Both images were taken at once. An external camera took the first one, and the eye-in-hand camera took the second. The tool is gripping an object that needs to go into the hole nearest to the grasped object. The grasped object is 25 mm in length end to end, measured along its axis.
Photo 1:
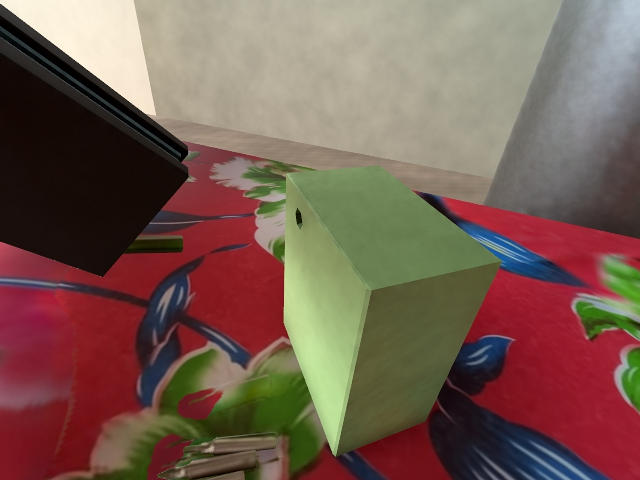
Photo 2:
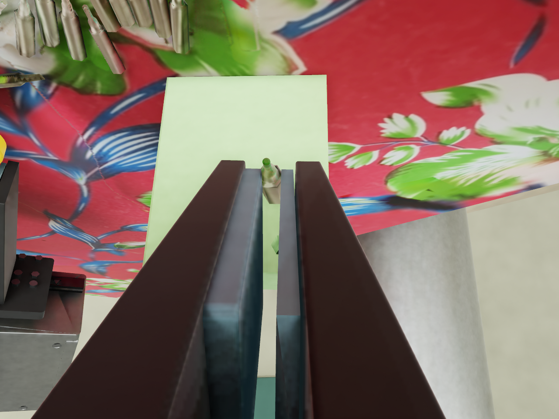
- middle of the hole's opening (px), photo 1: (298, 218)
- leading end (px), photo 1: (182, 243)
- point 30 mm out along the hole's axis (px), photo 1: (182, 234)
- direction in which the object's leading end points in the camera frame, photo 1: [0.91, -0.01, 0.41]
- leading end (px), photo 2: (275, 195)
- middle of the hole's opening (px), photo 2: (282, 244)
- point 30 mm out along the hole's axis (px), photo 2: (276, 208)
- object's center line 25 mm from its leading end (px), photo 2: (266, 161)
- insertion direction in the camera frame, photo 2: [0.05, 0.33, 0.94]
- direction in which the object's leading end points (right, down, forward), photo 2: [0.04, 0.17, 0.98]
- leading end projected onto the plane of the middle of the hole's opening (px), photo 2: (281, 235)
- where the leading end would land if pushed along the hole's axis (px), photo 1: (298, 227)

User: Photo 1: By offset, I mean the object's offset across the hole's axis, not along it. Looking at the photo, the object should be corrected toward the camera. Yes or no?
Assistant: Yes

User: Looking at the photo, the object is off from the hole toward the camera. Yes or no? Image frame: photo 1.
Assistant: No

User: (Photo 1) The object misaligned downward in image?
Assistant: Yes

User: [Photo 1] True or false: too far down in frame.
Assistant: True

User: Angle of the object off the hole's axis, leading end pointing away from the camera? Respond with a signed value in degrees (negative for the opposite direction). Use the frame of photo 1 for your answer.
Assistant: +4.7

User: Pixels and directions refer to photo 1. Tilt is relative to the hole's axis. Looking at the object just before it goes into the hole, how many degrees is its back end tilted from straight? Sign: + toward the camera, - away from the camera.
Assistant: +4.7°

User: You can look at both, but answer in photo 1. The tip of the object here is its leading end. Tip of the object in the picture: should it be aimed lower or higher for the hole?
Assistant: higher

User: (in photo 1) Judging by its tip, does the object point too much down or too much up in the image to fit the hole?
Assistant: down
